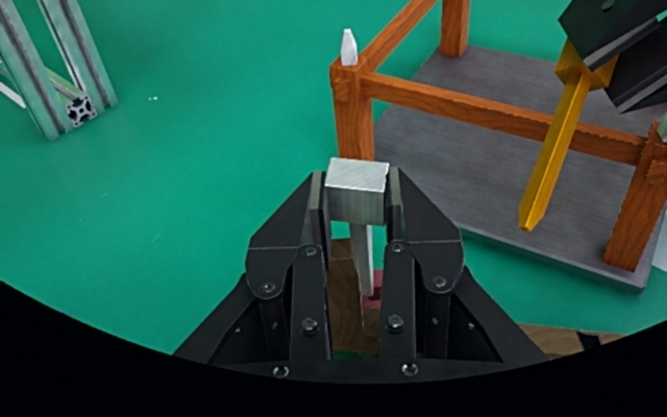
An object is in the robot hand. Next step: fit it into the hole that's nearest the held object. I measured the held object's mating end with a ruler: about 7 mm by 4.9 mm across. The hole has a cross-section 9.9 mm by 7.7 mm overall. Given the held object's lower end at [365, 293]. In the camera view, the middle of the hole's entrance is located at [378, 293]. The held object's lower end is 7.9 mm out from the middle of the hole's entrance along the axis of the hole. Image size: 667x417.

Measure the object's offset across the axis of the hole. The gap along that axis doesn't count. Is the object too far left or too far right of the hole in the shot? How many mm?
Left, 5.8 mm
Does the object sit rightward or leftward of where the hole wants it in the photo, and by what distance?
Leftward, 5.8 mm
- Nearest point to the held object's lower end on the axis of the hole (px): [377, 283]
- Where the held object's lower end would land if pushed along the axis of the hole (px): [366, 303]
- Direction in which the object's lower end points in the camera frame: [0.08, 0.57, 0.81]
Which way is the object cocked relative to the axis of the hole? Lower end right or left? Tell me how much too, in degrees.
0°
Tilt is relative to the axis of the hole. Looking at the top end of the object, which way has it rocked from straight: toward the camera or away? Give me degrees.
Toward the camera, 10°
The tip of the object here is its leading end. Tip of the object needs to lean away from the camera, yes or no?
No
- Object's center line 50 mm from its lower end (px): [361, 232]
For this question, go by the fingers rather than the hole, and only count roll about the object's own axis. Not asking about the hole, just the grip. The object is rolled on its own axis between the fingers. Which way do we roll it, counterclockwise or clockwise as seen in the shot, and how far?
Counterclockwise, 11°
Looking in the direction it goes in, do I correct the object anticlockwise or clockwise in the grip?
anticlockwise
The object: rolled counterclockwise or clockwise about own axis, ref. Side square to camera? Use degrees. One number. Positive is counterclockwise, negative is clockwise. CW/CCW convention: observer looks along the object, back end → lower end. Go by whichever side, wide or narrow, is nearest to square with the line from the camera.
-13
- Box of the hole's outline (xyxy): [367, 286, 389, 301]
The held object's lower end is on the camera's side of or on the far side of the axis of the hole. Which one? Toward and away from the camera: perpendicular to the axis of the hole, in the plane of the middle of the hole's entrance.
Camera's side
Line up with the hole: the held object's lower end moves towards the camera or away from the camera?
Away
